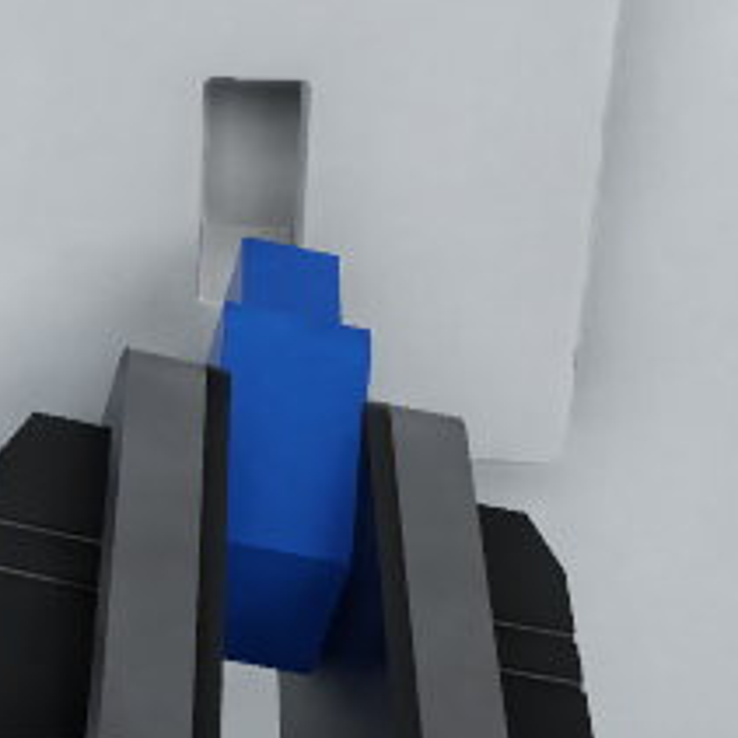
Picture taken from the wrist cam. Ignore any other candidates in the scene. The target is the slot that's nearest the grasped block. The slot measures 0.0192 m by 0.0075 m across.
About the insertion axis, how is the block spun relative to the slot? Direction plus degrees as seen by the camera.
CW 13.1°
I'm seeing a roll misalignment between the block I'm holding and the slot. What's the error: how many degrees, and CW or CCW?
13.1° CW
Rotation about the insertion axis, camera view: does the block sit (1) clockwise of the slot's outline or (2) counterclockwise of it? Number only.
1
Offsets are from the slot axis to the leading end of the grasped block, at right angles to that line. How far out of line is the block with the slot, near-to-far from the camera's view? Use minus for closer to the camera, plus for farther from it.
+5 mm
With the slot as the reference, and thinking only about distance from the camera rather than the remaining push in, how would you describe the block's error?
Further from the camera than the target
